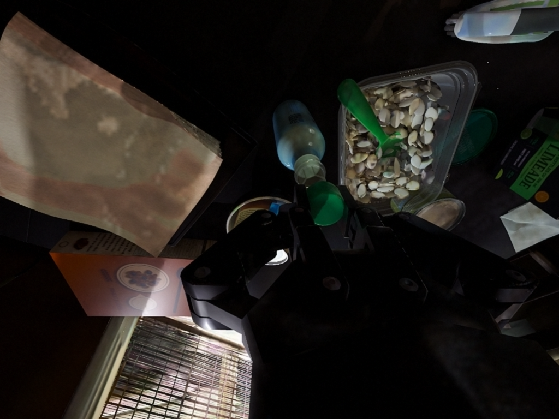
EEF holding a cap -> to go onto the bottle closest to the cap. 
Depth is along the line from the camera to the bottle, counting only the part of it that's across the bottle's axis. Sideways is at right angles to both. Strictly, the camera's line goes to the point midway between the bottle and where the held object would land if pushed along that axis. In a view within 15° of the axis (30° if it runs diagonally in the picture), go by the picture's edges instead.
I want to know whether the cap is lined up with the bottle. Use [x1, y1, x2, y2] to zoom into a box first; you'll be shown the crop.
[260, 140, 360, 240]
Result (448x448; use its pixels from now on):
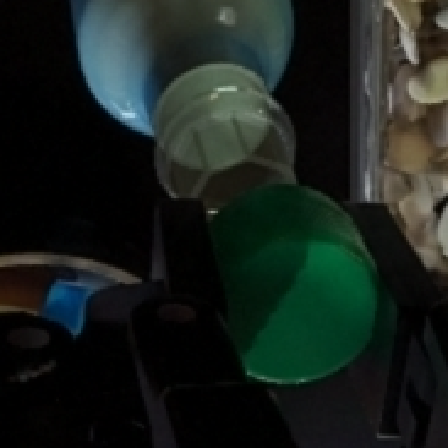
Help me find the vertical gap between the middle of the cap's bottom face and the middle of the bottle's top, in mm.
16.3 mm
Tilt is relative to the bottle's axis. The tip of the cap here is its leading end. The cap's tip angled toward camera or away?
away
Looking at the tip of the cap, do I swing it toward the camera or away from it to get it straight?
Toward
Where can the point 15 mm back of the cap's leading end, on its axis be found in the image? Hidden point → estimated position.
(292, 301)
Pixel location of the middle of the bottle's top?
(243, 206)
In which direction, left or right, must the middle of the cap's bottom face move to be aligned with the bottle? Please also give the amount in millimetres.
Left, 2.2 mm
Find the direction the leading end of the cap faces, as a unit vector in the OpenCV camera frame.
[0.00, -0.47, 0.88]
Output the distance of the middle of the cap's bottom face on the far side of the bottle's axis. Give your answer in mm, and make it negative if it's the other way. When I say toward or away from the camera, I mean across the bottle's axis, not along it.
-0.2
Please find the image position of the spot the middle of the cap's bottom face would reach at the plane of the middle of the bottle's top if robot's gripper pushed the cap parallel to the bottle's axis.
(255, 201)
